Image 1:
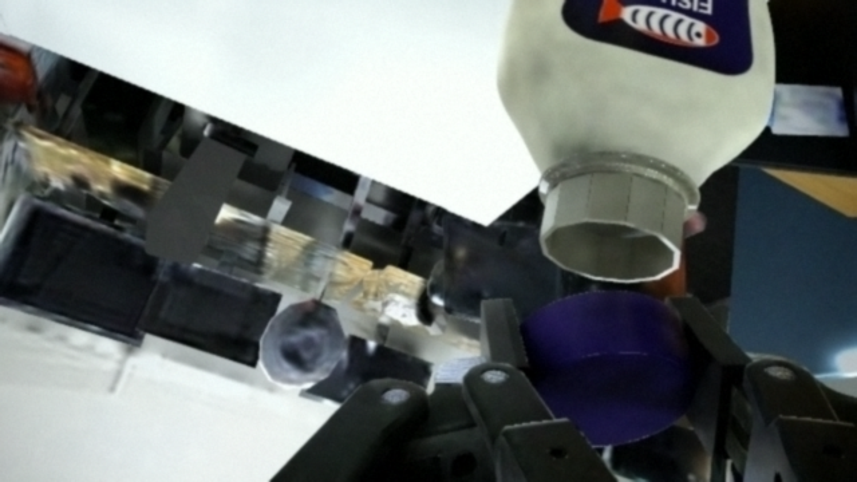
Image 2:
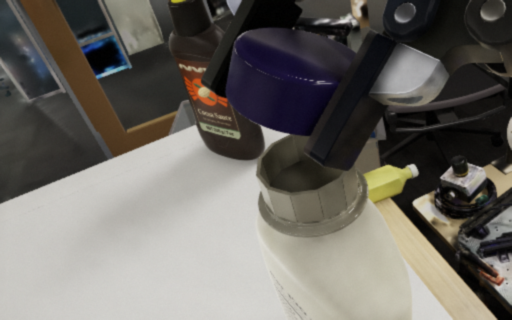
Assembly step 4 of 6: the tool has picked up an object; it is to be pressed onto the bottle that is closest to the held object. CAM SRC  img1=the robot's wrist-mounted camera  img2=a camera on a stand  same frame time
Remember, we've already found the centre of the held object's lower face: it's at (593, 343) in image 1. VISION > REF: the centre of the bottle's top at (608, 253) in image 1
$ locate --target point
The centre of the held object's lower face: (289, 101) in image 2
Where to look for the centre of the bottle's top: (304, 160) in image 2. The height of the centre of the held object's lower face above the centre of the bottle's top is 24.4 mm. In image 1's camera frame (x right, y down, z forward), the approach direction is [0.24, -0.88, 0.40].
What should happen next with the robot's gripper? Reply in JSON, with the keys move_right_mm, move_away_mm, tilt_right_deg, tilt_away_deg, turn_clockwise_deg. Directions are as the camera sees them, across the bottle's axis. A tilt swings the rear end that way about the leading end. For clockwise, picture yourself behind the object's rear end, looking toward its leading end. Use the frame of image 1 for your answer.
{"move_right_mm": 0.4, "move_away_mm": 0.1, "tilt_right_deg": -16, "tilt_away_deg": 18, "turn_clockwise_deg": 0}
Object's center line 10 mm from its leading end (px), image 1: (600, 379)
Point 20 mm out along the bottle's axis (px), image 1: (597, 326)
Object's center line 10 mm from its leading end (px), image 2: (295, 73)
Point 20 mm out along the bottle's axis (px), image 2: (292, 113)
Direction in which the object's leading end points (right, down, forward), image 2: [-0.16, 0.80, 0.58]
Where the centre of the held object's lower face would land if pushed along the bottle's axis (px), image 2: (303, 159)
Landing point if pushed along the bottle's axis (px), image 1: (606, 252)
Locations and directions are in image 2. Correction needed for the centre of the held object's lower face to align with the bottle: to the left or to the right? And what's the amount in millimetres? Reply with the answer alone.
0.2 mm right
